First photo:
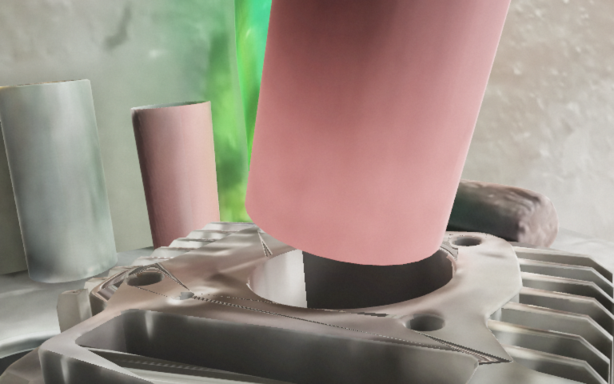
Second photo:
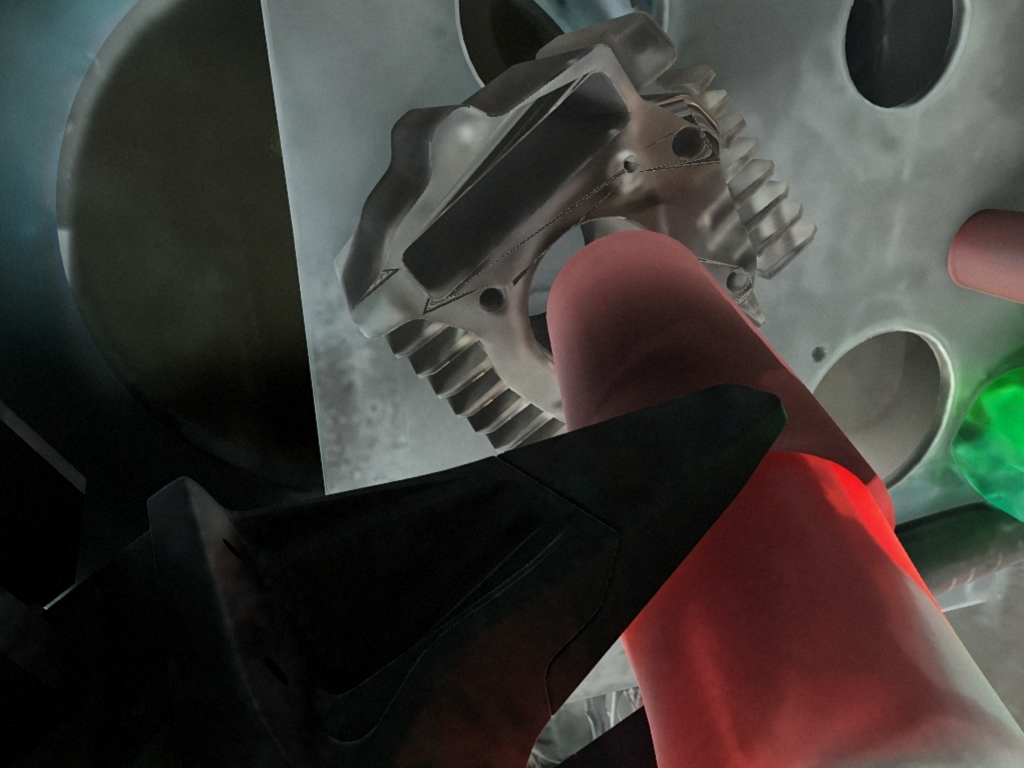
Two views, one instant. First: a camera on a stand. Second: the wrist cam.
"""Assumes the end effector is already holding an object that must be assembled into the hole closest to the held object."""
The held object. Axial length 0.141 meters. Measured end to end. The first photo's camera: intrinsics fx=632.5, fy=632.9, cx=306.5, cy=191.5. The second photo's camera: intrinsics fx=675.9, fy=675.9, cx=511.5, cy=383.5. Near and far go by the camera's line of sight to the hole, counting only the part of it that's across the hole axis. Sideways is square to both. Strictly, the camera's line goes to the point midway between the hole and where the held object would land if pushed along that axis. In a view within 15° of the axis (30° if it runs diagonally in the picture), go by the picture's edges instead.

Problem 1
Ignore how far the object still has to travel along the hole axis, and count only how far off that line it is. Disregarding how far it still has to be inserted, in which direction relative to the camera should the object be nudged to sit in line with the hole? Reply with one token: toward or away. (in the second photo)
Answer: toward
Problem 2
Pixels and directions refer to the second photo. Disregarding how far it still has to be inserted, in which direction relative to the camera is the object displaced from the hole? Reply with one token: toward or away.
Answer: away
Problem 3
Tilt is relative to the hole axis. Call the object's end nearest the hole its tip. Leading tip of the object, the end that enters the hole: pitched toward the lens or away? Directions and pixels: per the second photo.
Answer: Away
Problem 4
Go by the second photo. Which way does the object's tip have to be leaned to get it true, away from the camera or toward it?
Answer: Toward
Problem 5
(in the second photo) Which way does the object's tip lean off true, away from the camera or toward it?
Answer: Away
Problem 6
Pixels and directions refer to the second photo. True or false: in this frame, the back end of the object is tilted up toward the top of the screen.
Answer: False
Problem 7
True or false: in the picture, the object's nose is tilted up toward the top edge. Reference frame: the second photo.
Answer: True
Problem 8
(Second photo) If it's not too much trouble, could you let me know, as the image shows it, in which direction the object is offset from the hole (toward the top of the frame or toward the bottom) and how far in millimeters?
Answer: Toward the top of the frame, 0.7 mm
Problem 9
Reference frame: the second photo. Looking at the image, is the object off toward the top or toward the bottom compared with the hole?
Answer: It's off toward the top of the image.
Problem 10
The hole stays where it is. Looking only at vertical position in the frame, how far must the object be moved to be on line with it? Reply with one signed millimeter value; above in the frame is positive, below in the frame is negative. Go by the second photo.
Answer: -0.7 mm
